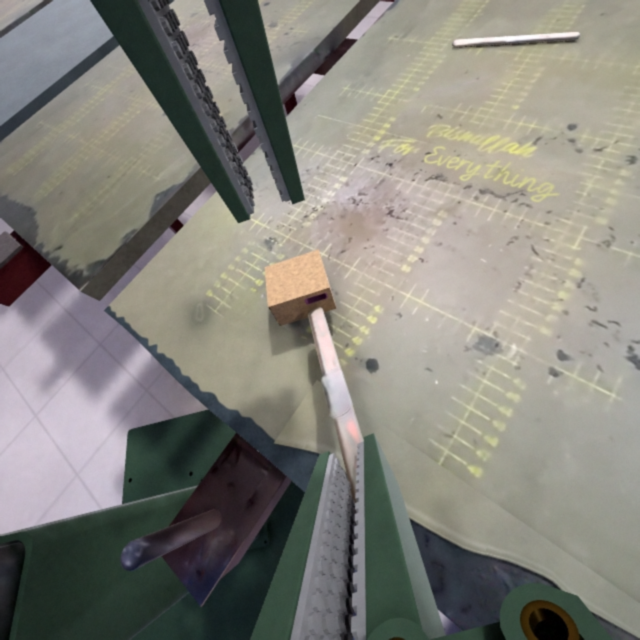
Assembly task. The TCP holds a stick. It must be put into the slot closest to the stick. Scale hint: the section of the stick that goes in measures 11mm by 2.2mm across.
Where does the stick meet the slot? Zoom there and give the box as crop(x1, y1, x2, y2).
crop(260, 260, 360, 360)
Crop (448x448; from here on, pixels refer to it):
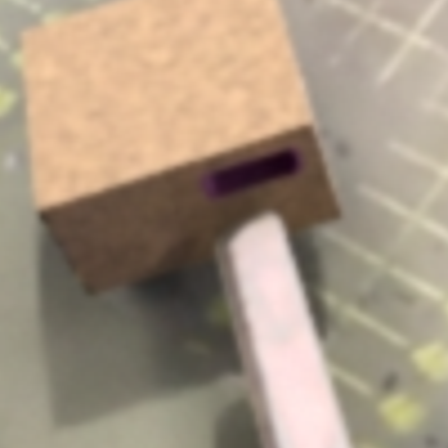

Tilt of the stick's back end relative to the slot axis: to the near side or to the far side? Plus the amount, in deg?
6 degrees to the near side

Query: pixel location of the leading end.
x=244, y=223

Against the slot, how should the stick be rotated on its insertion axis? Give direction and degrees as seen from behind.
Clockwise 14°

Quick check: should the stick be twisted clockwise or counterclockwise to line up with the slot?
clockwise

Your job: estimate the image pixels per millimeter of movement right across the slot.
6.6

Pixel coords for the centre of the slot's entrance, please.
x=252, y=173

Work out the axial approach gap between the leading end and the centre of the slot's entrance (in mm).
5

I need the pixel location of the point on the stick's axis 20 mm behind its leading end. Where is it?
x=269, y=314

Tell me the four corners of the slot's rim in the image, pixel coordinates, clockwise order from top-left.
x=203, y=176, x=291, y=148, x=299, y=170, x=213, y=198

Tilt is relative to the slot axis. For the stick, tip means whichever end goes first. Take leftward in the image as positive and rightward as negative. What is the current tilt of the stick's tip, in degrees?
2°

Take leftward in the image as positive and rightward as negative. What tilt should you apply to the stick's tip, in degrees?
-2°

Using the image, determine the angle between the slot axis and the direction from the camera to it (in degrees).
46

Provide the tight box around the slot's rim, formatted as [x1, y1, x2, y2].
[203, 148, 299, 198]

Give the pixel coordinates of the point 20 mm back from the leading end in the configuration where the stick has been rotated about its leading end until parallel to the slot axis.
x=267, y=325

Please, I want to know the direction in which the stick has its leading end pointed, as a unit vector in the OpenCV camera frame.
[-0.19, -0.67, 0.72]

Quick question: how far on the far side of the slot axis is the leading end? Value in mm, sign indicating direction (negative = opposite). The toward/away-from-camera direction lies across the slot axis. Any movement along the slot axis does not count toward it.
5

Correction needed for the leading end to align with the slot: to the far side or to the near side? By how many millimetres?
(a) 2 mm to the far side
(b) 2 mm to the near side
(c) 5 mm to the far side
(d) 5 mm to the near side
d
